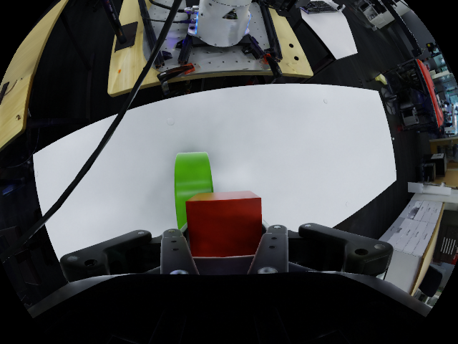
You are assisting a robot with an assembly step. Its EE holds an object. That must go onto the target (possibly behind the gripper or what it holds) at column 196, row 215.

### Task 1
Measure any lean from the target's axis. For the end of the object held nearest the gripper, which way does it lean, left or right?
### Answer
left
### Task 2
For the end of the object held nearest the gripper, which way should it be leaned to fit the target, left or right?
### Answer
right
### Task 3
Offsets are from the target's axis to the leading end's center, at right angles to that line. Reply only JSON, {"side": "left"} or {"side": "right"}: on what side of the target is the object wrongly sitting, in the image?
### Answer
{"side": "right"}
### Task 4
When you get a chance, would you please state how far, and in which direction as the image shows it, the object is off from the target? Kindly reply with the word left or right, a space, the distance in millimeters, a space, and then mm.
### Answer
right 27.9 mm
